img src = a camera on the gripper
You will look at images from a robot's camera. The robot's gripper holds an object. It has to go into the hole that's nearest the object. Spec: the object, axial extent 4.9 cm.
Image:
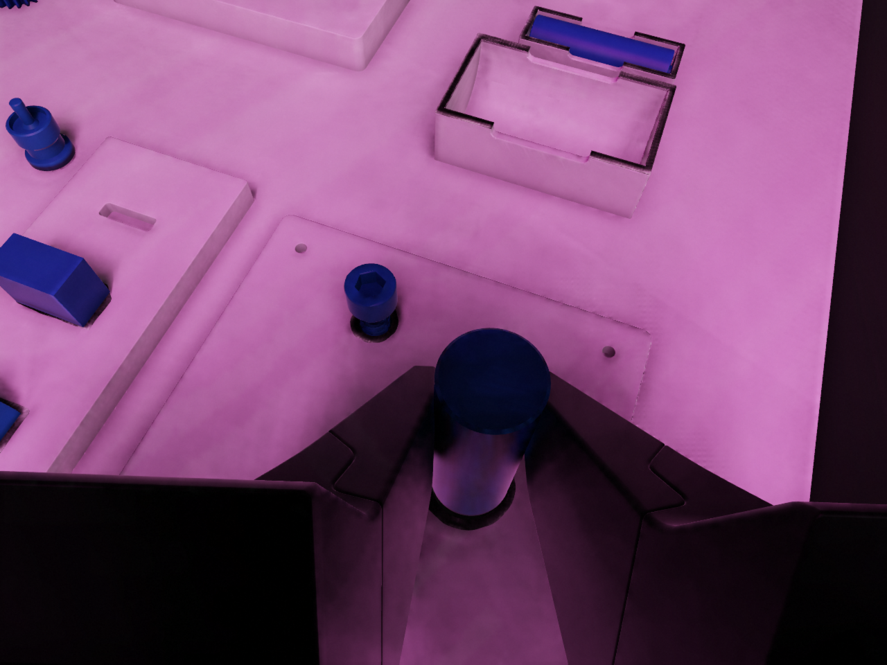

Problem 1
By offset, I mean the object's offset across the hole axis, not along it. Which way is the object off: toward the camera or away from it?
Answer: Toward the camera, 4.6 mm.
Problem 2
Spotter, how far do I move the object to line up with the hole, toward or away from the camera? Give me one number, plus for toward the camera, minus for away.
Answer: -4.6 mm
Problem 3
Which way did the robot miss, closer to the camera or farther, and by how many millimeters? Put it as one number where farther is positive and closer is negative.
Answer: -4.6 mm
